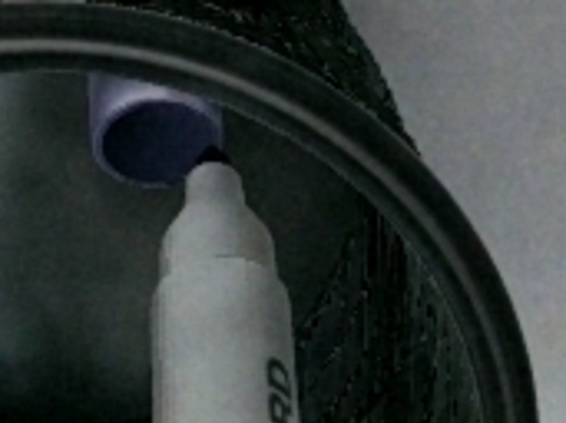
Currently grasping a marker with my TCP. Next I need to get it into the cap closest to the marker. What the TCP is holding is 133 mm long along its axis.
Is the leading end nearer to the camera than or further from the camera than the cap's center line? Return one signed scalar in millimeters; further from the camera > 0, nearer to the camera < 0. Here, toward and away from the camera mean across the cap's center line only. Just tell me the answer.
-2.9
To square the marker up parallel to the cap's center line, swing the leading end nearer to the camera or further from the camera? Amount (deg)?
nearer, 11 degrees
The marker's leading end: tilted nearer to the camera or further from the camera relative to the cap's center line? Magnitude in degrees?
further, 11 degrees
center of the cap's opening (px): x=157, y=145
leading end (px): x=211, y=150
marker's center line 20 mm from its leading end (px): x=218, y=269
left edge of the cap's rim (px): x=101, y=149
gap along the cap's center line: 3.8 mm
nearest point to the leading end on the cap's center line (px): x=159, y=170
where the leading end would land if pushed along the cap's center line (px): x=209, y=124
